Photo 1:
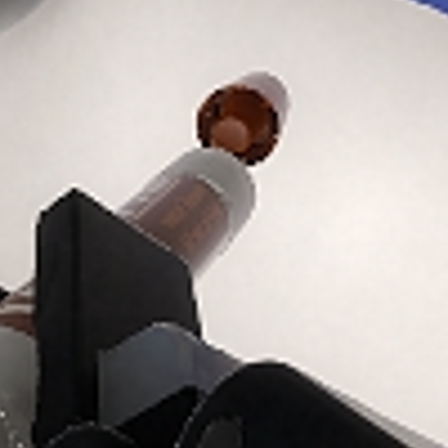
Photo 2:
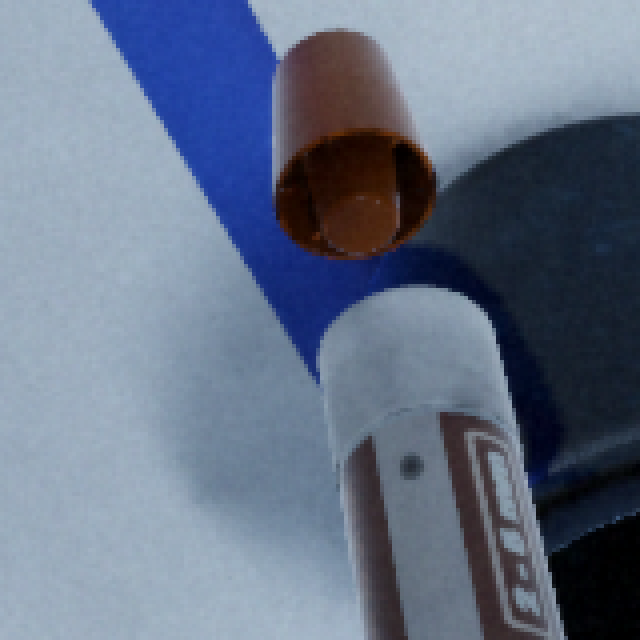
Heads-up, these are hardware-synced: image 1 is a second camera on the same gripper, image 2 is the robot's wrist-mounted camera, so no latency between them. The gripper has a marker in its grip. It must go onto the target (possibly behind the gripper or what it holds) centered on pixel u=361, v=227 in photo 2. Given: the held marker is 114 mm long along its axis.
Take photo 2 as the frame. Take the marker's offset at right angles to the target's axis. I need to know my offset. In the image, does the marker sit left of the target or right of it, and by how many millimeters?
Right of it, 2.1 mm

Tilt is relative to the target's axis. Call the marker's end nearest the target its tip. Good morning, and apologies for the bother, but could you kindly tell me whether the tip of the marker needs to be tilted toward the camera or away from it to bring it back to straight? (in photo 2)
Away

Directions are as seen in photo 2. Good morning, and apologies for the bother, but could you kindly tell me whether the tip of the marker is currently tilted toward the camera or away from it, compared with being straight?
Toward

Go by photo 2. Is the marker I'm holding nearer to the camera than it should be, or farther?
It's nearer than it should be.
